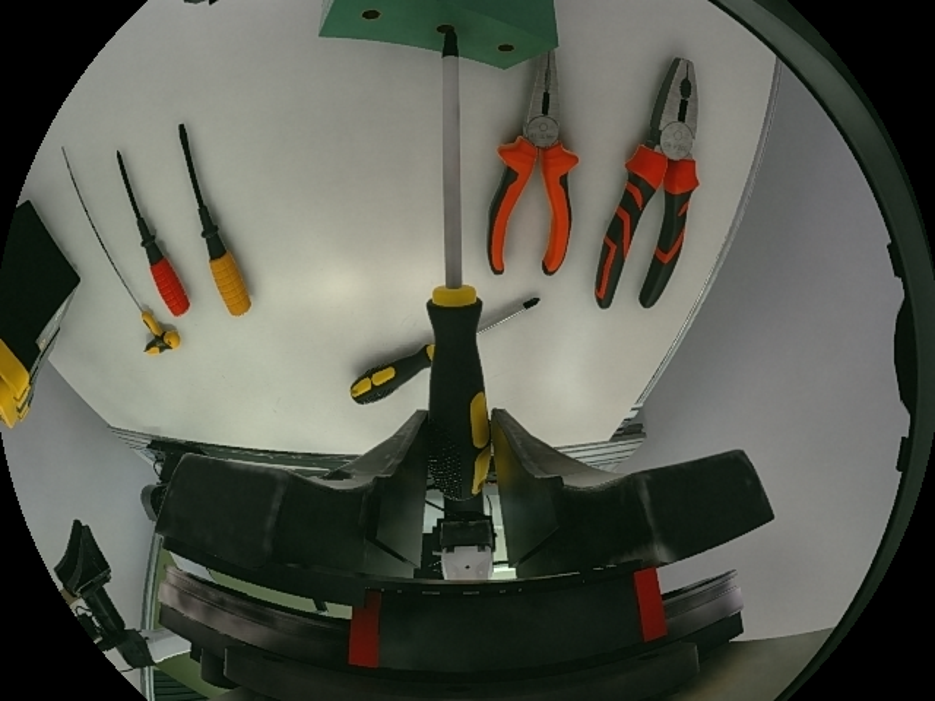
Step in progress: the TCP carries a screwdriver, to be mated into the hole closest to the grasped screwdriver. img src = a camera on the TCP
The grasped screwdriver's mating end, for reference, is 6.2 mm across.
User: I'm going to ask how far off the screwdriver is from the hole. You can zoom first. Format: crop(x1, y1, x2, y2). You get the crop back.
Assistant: crop(380, 0, 530, 150)
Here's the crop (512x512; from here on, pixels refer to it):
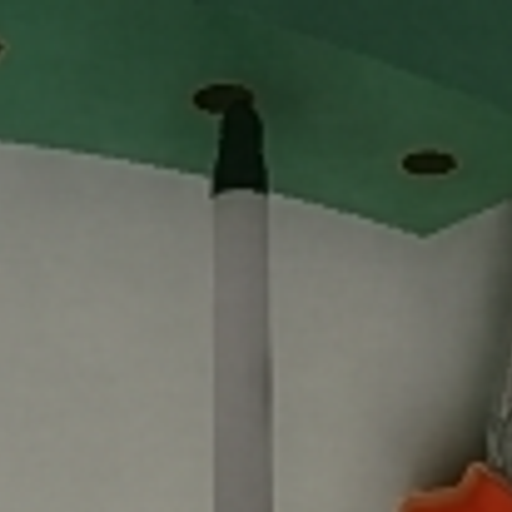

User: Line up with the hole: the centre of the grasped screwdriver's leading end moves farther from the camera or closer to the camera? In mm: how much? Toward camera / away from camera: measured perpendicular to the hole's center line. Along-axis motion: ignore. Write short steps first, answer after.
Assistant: Leading end at (239, 100), hole at (223, 99)
Gap along the axis ≈ 3.0 mm
Pushed straight in, it lands at (239, 81)
Its miss has a component of 17.2 px closer to the camera
Scale that way ≈ 4.33 px/mm
Offset = 17.2 / 4.33 = 4.0 mm
Answer: 4.0 mm farther
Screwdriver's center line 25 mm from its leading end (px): (240, 282)
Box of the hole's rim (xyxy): [192, 84, 254, 113]
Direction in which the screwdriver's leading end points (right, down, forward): [-0.01, -0.92, -0.39]
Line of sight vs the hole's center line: 56°
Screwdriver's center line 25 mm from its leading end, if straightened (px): (241, 281)
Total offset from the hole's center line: 4.3 mm
